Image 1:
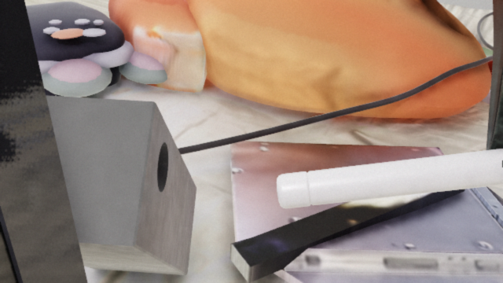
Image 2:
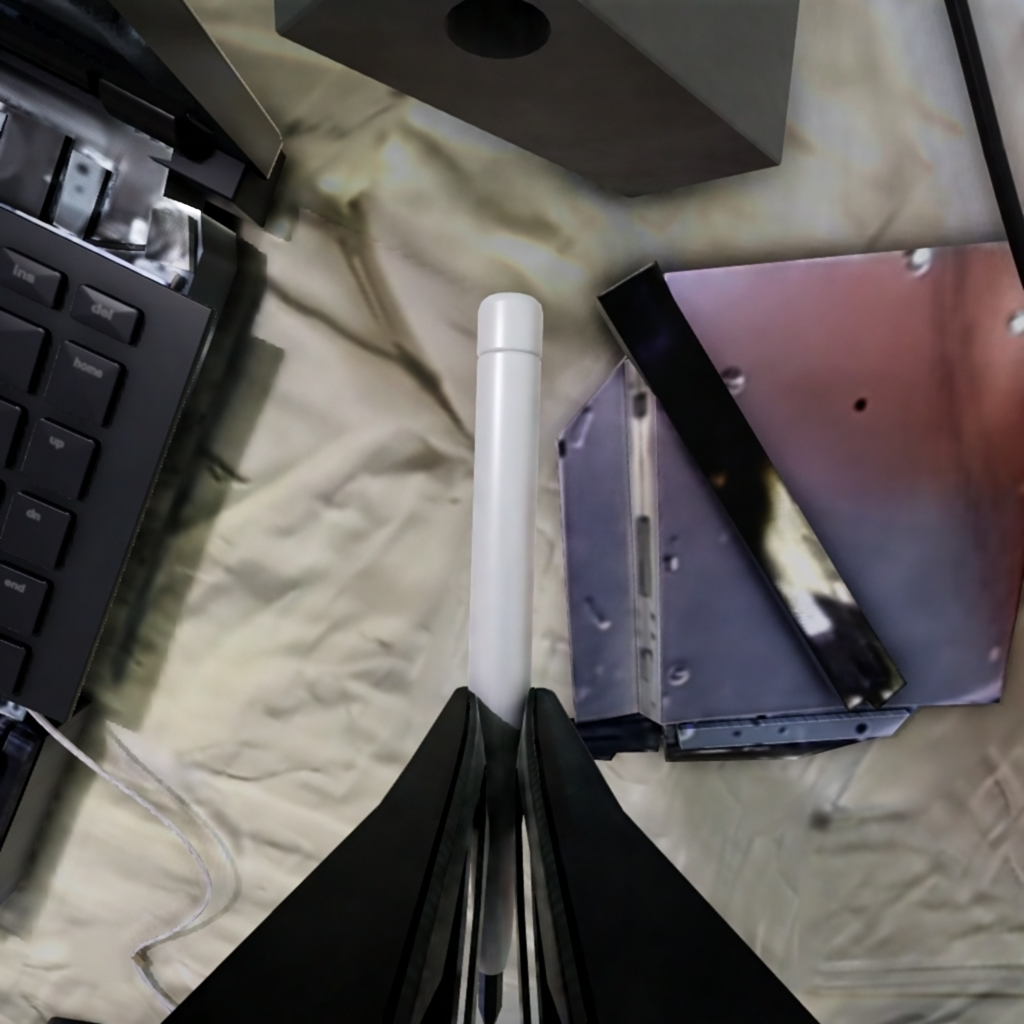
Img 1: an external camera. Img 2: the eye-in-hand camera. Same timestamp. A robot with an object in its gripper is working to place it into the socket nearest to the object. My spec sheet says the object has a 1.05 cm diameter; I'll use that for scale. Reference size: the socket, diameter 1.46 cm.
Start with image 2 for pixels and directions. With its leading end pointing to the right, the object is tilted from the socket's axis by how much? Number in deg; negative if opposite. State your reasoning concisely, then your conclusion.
Leading end at x=511, y=300
50 mm back along its center line: x=501, y=605
If it were straight, that would be at x=503, y=590
The difference has a component of 1.7 px to the left
At about 5.78 px/mm, that's 1.7 / 5.78 = 0.3 mm
Its tail end leans asin(0.3 / 50) = 0° that way
Answer: 0
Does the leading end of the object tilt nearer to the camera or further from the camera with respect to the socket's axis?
Further
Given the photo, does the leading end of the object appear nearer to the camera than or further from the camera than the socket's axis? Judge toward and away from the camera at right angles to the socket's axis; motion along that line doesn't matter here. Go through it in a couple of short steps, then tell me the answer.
Image 2: leading end at x=511, y=300, socket at x=497, y=29
Image 1: leading end at x=278, y=191, socket at x=163, y=167
Let g be the gap along the axis, d the offset away from image 2's camera, and s the offset to the right in image 2
s ≈ 3.0 mm
In image 2 it looks 34.2 mm out along the axis: 0.89 g + 0.46 d - 0.01 s = 34.2
In image 1 it looks 5.3 mm across the axis (down is positive): 0.87 d - 0.5 s = 5.3
Solving: g = 34.4 mm, d = 7.8 mm
Answer: Further
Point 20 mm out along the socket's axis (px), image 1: x=230, y=171
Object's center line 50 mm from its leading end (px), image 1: x=447, y=172
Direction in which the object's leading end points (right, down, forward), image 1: [-0.98, 0.12, 0.13]
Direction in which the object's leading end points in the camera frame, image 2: [0.03, -1.00, 0.00]
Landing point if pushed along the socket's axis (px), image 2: x=517, y=61
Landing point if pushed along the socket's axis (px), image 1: x=166, y=184
